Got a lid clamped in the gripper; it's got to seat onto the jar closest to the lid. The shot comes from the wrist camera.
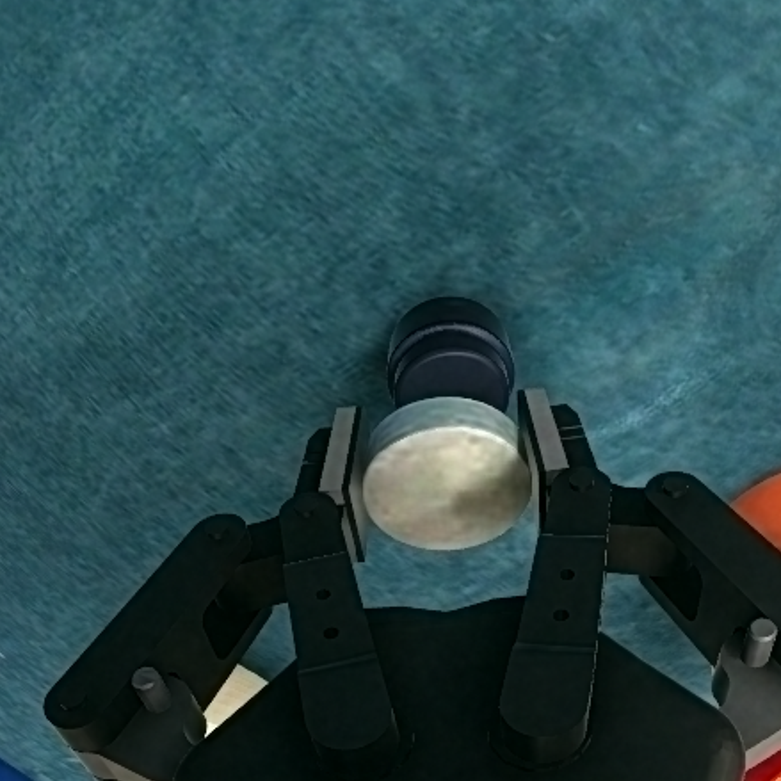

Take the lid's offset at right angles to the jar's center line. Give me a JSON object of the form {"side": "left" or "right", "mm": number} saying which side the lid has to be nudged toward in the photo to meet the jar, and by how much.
{"side": "right", "mm": 2.3}

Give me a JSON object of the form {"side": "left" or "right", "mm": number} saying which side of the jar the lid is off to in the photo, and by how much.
{"side": "left", "mm": 2.3}

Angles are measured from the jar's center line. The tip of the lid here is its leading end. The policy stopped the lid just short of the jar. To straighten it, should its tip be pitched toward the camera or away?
Its tip should be pitched away from the camera.

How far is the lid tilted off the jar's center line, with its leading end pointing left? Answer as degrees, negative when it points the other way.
+1

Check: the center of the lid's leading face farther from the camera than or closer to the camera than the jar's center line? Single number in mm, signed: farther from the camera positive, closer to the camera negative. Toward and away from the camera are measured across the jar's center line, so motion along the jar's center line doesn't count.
-5.6

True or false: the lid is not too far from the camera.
True

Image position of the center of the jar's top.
(451, 401)

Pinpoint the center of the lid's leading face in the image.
(445, 460)

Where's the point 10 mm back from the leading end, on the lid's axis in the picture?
(446, 488)

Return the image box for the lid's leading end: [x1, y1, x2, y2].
[363, 395, 525, 517]

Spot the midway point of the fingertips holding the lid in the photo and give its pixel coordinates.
(444, 439)

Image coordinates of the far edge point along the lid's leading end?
(447, 517)

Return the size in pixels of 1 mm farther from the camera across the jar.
2.8

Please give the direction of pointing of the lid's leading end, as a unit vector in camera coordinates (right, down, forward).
[0.02, -0.41, 0.91]

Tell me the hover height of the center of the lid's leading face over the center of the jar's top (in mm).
35.8 mm

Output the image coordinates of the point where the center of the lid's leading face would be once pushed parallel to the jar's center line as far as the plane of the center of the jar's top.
(443, 385)

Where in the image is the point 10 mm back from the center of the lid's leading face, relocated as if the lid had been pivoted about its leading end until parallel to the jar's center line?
(446, 486)
